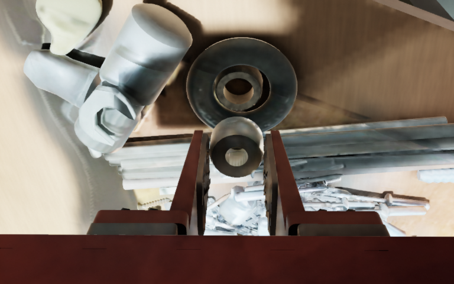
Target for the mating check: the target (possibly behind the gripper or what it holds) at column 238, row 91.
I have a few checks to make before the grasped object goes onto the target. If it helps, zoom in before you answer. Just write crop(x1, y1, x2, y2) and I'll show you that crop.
crop(170, 60, 320, 210)
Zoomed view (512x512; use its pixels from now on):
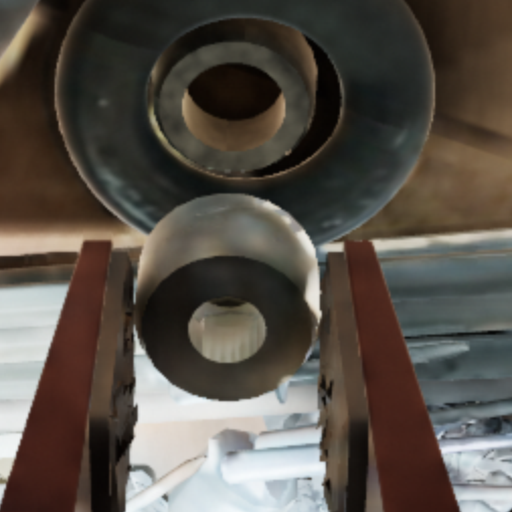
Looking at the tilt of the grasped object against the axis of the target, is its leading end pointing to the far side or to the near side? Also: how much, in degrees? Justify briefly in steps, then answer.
If it were straight, the grasped object would be seen about 36° from end-on
It's seen about 29° from end-on
Its back end leans 36 - 29 = 7° to the near side, so its leading end points to the far side
Answer: 7° to the far side
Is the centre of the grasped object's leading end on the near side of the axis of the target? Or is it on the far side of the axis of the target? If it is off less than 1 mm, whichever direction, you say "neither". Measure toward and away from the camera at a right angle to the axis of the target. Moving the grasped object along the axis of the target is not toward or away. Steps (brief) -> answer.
Leading end at (228, 273), target at (233, 108)
Gap along the axis ≈ 25.6 mm
Pushed straight on, it lands at (231, 164)
Its miss has a component of 55.9 px to the far side
Scale that way ≈ 6.23 px/mm
Offset = 55.9 / 6.23 = 9.0 mm
Answer: Far side
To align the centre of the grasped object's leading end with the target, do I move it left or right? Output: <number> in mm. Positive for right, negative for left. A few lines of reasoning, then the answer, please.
Leading end at (228, 273), target at (233, 108)
Gap along the axis ≈ 25.6 mm
Pushed straight on, it lands at (231, 164)
Its miss has a component of 0.5 px left
Scale that way ≈ 7.31 px/mm
Offset = 0.5 / 7.31 = 0.1 mm
Answer: +0.1
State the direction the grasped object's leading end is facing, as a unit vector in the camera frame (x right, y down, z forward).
[0.03, -0.49, 0.87]
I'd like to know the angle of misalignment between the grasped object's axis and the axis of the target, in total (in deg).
7
